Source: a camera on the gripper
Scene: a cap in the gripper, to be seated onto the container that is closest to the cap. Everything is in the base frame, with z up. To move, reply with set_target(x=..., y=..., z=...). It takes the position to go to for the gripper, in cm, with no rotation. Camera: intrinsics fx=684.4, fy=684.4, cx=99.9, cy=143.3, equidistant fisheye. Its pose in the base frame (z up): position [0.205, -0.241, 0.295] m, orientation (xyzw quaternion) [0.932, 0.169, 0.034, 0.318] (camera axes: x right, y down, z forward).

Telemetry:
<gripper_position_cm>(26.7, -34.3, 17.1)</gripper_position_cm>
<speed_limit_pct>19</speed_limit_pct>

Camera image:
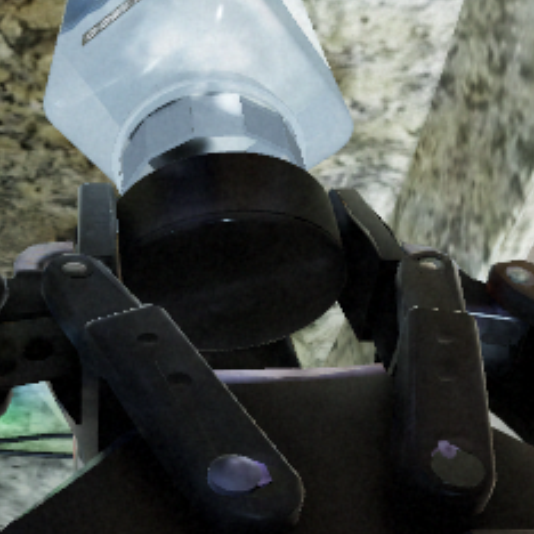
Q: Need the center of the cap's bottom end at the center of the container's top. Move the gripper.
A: set_target(x=26.9, y=-34.7, z=15.9)
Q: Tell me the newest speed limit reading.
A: 19%
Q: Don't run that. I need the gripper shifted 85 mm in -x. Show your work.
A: Now at (26.7, -34.3, 17.1)
Move by (-8.5, 0.0, 0.0)
x: 26.7 - 8.5 = 18.2
y: -34.3 + 0.0 = -34.3
z: 17.1 + 0.0 = 17.1
Answer: set_target(x=18.2, y=-34.3, z=17.1)
